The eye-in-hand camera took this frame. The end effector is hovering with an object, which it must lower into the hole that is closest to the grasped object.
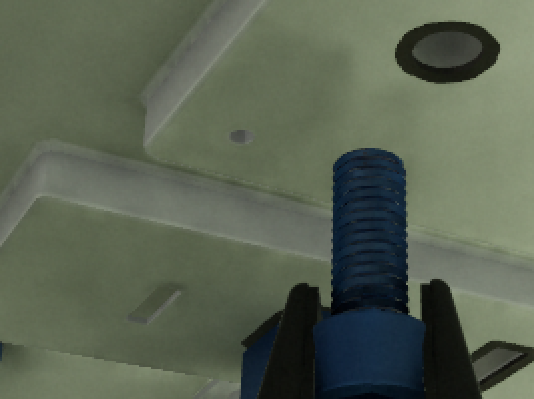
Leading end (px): [369, 167]
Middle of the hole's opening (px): [447, 53]
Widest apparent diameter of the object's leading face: 72 px
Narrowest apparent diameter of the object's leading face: 36 px
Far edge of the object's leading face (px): [371, 185]
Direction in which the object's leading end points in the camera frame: [-0.03, -0.80, 0.59]
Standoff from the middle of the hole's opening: 15.3 mm
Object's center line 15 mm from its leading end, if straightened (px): [373, 286]
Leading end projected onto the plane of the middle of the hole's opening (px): [365, 59]
